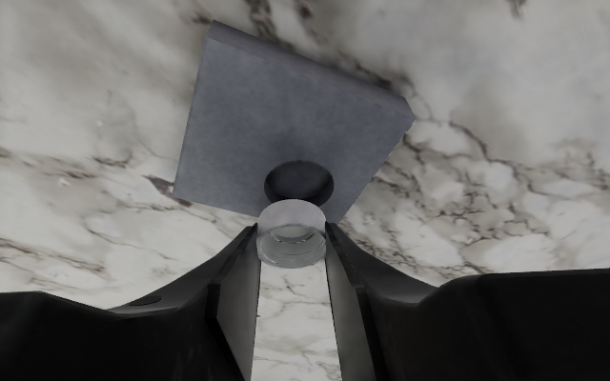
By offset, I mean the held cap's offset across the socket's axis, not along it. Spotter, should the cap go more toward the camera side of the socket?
Yes
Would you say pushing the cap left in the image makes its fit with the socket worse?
Yes
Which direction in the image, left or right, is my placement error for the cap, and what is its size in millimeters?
Left, 4 mm
